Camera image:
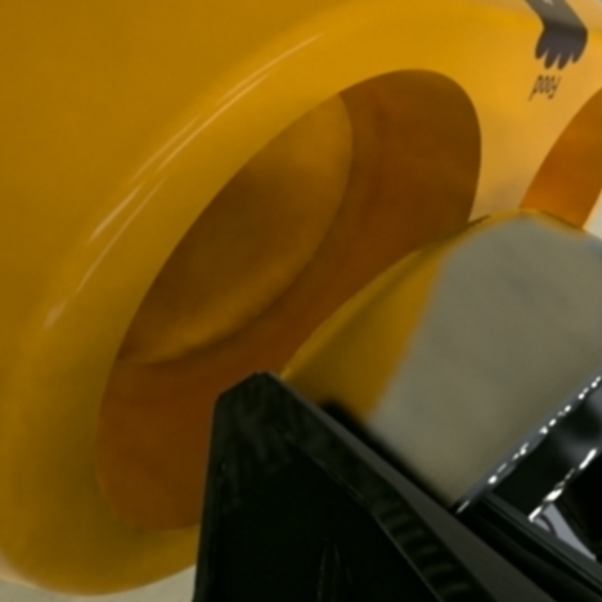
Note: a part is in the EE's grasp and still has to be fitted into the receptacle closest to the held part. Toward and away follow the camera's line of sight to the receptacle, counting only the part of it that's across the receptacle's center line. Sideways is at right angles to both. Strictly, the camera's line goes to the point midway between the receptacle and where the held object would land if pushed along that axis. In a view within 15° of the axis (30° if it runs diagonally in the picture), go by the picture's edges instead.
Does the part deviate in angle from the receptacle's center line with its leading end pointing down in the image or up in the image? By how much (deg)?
up, 14 deg
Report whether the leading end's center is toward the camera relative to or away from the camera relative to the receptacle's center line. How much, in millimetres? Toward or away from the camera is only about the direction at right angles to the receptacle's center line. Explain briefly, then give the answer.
Leading end at (404, 350), receptacle at (339, 298)
Gap along the axis ≈ 18.5 mm
Pushed straight in, it lands at (352, 309)
Its miss has a component of 17.8 px away from the camera
Scale that way ≈ 1.62 px/mm
Offset = 17.8 / 1.62 = 11.0 mm
Answer: away, 11.0 mm
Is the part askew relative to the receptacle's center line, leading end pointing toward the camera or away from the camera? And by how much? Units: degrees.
0 deg
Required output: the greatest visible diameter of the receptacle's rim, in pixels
549 px
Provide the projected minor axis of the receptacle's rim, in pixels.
244 px
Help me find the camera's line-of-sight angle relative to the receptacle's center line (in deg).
64 deg
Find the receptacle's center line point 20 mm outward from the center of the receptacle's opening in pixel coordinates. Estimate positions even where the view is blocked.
(397, 344)
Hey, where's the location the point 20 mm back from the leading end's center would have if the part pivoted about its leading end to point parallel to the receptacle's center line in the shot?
(468, 401)
